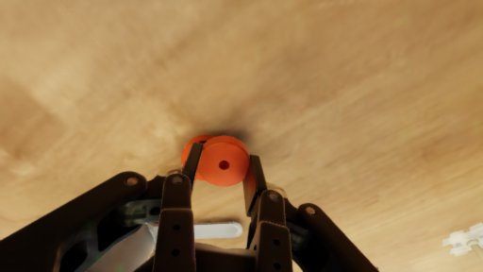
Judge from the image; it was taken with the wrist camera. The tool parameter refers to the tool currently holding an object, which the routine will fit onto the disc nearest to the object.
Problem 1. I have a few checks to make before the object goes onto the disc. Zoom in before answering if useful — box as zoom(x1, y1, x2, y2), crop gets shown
zoom(130, 60, 300, 230)
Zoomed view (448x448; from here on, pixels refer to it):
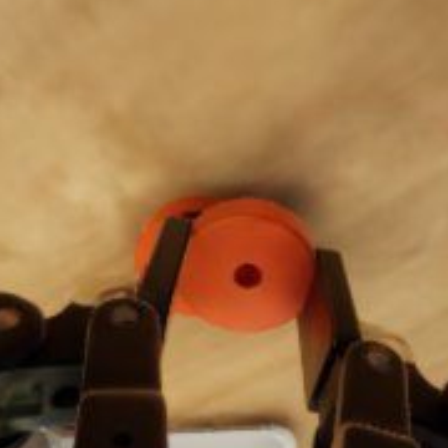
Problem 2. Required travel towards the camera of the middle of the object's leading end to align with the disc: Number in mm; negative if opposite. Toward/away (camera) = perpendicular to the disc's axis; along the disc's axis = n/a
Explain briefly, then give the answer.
Leading end at (248, 256), disc at (198, 268)
Gap along the axis ≈ 2.5 mm
Pushed straight on, it lands at (249, 251)
Its miss has a component of 23.9 px towards the camera
Scale that way ≈ 3.0 px/mm
Offset = 23.9 / 3.0 = 8.0 mm
Answer: -8.0
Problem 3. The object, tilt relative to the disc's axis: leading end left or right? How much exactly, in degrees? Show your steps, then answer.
Leading end at (248, 256)
10 mm back along its center line: (247, 278)
If it were straight, that would be at (246, 278)
The difference has a component of 0.4 px right
At about 3.94 px/mm, that's 0.4 / 3.94 = 0.1 mm
Its tail end leans asin(0.1 / 10) = 1° that way, so its leading end points left
Answer: Left, 1°
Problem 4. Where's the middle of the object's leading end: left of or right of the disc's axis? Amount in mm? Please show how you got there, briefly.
Leading end at (248, 256), disc at (198, 268)
Gap along the axis ≈ 2.5 mm
Pushed straight on, it lands at (249, 251)
Its miss has a component of 47.1 px right
Scale that way ≈ 3.64 px/mm
Offset = 47.1 / 3.64 = 12.9 mm
Answer: Right, 12.9 mm
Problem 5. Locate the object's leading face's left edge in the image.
(181, 247)
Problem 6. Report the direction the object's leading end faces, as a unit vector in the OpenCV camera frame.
[-0.04, -0.45, 0.89]
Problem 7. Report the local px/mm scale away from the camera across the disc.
2.9
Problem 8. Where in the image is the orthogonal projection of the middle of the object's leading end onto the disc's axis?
(197, 273)
